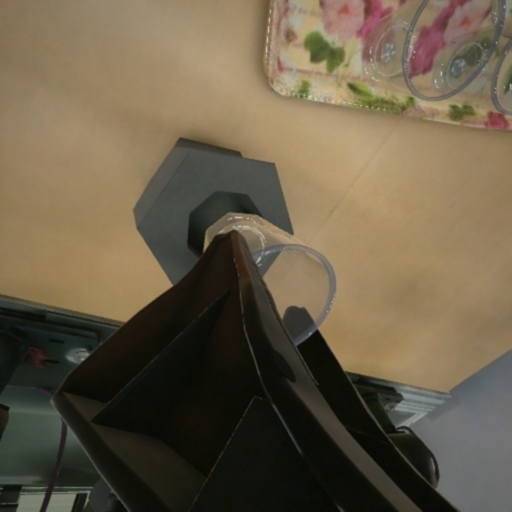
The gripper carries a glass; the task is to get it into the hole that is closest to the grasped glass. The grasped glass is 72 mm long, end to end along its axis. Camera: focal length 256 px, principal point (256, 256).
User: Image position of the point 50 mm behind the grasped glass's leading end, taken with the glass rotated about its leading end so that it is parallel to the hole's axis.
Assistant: (271, 274)

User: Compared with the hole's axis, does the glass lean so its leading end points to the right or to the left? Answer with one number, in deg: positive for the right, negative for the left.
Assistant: 7

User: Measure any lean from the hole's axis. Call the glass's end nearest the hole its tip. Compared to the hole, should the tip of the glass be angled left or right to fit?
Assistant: Left.

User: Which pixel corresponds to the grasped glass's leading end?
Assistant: (236, 244)

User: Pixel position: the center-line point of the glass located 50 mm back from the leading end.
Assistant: (261, 282)

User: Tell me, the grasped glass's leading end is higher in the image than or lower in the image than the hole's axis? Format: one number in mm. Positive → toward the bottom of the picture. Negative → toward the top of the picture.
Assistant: 7.5

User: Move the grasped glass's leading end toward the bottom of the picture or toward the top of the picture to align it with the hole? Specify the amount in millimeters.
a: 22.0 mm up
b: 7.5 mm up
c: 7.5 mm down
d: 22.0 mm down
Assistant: b

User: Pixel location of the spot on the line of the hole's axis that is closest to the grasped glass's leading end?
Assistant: (230, 234)

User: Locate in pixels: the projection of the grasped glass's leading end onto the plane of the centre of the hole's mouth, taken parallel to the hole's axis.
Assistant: (233, 240)

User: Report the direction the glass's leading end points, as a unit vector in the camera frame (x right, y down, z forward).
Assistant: [-0.33, -0.45, 0.83]

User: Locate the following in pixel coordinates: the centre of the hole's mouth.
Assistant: (227, 231)

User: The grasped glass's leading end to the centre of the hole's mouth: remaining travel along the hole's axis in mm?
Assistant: 7.2 mm

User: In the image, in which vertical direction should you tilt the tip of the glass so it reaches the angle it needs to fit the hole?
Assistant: Down

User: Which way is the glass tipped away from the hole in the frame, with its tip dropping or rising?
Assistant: rising

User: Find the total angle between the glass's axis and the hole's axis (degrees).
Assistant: 8°

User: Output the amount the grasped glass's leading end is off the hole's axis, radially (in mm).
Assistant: 8.5 mm
